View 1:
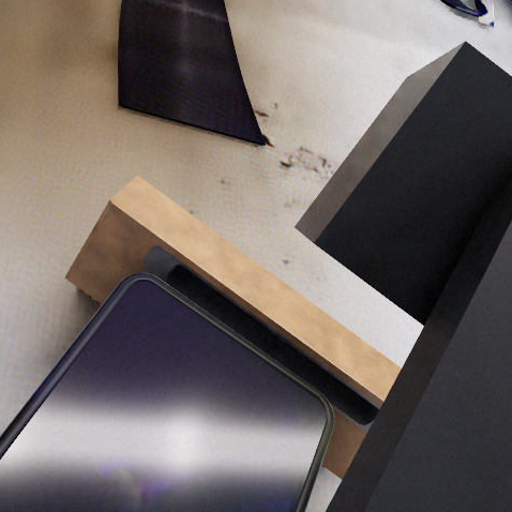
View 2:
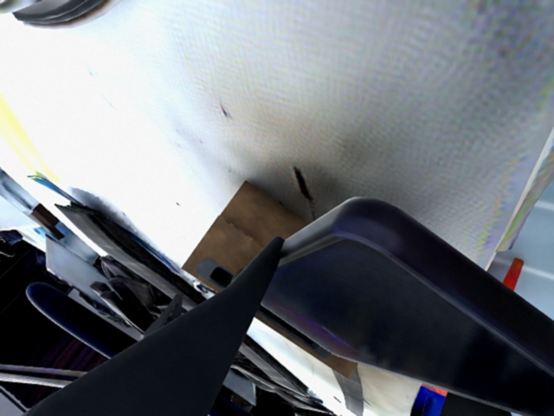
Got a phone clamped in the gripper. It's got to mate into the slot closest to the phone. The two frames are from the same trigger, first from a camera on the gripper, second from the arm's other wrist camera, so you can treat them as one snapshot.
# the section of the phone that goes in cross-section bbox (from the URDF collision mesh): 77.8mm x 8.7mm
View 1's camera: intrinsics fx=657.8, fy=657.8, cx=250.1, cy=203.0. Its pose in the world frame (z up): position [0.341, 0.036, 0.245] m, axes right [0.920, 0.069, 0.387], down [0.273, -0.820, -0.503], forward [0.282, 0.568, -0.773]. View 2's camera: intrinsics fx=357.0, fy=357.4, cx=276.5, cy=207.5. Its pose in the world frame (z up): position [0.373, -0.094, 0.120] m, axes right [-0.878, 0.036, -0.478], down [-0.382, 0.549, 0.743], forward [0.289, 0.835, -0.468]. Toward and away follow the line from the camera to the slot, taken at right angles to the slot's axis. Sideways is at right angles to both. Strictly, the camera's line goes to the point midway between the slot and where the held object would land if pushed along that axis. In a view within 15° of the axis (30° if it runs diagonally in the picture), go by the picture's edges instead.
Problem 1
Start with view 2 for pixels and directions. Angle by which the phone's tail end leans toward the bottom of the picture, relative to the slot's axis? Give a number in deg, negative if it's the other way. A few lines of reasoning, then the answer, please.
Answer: Leading end at x=286, y=313
50 mm back along its center line: x=315, y=315
If it were straight, that would be at x=306, y=338
The difference has a component of 21.8 px toward the top of the picture
At about 2.23 px/mm, that's 21.8 / 2.23 = 9.8 mm
Its tail end leans asin(9.8 / 50) = 11° that way, so its leading end points toward the bottom of the picture
=> -11

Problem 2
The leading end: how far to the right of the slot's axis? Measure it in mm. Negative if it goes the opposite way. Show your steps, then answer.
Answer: Leading end at x=286, y=313, slot at x=267, y=308
Gap along the axis ≈ 2.9 mm
Pushed straight in, it lands at x=285, y=312
Its miss has a component of 17.9 px right
Scale that way ≈ 1.65 px/mm
Offset = 17.9 / 1.65 = 10.8 mm
=> 10.8

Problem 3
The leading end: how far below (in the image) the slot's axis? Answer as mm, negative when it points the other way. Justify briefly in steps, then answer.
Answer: Leading end at x=286, y=313, slot at x=267, y=308
Gap along the axis ≈ 2.9 mm
Pushed straight in, it lands at x=285, y=312
Its miss has a component of 4.4 px toward the bottom of the picture
Scale that way ≈ 1.7 px/mm
Offset = 4.4 / 1.7 = 2.6 mm
=> 2.6

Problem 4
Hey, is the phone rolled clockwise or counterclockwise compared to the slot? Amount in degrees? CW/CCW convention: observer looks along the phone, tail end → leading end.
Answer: 1 degree clockwise

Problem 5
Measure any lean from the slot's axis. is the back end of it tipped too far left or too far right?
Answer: right

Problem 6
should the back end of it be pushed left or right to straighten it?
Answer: left
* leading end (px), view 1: x=235, y=339
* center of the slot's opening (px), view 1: x=271, y=345
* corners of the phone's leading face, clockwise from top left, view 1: x=148, y=267, x=333, y=397, x=318, y=407, x=139, y=281
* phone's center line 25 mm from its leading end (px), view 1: x=200, y=403
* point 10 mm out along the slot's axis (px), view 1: x=262, y=366
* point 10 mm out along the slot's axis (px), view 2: x=269, y=312
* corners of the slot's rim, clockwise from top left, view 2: x=217, y=265, x=324, y=337, x=315, y=350, x=207, y=278
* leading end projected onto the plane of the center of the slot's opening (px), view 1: x=238, y=333

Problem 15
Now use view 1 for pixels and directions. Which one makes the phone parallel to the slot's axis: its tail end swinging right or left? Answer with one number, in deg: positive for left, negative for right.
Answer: -1

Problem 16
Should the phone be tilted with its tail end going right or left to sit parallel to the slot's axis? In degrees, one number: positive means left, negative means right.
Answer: -1

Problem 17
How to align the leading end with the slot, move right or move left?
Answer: right

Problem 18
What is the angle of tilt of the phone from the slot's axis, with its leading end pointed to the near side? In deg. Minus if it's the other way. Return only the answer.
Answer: 13

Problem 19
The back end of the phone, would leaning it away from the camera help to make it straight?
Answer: No
